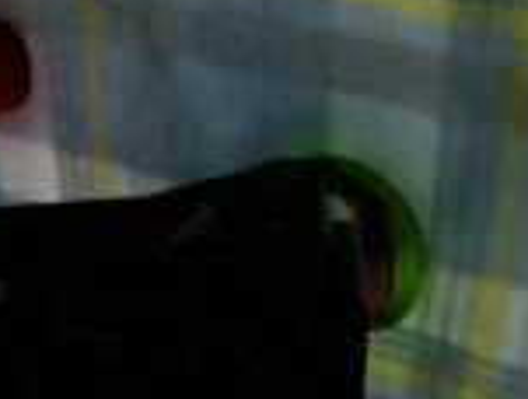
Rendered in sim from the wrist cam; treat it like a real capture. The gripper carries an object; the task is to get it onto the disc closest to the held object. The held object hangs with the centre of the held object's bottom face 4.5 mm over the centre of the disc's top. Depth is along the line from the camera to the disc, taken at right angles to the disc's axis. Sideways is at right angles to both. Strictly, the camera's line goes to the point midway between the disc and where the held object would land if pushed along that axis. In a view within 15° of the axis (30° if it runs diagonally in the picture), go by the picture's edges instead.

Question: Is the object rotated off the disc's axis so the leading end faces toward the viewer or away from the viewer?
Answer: Away

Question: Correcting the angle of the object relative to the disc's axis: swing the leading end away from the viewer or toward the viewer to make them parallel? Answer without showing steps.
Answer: Toward

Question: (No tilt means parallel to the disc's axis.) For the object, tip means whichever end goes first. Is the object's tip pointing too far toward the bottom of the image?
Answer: No
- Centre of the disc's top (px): [324, 254]
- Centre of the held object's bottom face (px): [304, 254]
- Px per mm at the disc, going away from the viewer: 3.5
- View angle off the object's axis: 35 deg
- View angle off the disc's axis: 38 deg
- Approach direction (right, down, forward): [0.49, -0.44, 0.75]
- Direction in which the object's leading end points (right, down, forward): [0.36, -0.49, 0.80]
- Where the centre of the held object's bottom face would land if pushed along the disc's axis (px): [313, 246]
